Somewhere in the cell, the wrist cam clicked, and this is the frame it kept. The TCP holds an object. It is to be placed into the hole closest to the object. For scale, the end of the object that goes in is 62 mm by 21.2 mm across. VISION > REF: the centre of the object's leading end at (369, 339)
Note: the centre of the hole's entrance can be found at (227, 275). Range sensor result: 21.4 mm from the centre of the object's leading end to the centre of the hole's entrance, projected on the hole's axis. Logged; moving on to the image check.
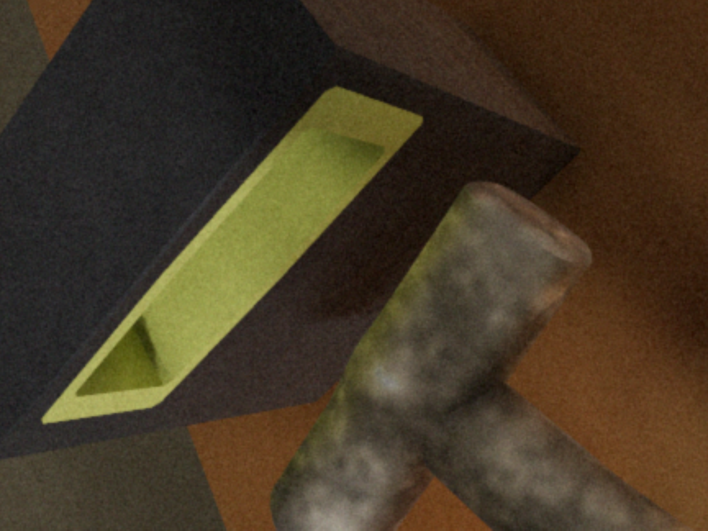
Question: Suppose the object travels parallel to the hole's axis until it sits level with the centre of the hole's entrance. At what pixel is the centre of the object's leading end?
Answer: (301, 237)
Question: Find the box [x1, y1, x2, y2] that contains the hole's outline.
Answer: [68, 125, 391, 397]
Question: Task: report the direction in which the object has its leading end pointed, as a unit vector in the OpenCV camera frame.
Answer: [-0.71, -0.58, 0.40]
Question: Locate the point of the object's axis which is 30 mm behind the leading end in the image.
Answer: (519, 472)
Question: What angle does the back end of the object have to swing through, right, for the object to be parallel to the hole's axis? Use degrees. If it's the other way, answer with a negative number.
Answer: -14.0
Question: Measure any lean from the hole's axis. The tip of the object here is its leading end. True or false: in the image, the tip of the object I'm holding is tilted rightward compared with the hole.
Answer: False
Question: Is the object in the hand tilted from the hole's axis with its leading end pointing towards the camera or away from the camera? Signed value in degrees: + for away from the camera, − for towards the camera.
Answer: 1.7
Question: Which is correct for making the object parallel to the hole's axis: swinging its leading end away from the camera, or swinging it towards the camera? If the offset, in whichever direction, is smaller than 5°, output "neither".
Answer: neither
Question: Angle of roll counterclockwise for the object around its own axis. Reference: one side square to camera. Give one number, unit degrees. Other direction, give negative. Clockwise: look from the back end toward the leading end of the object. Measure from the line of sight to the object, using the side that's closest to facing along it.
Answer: 24.5
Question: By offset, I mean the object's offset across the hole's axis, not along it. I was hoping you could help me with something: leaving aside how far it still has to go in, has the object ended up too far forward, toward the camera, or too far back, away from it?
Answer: back
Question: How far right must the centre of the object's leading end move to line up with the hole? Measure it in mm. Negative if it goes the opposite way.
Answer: -13.7
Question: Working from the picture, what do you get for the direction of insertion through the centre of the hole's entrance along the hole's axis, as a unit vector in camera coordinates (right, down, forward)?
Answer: [-0.53, -0.74, 0.42]
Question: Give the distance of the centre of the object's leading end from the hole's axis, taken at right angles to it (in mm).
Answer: 14.0 mm
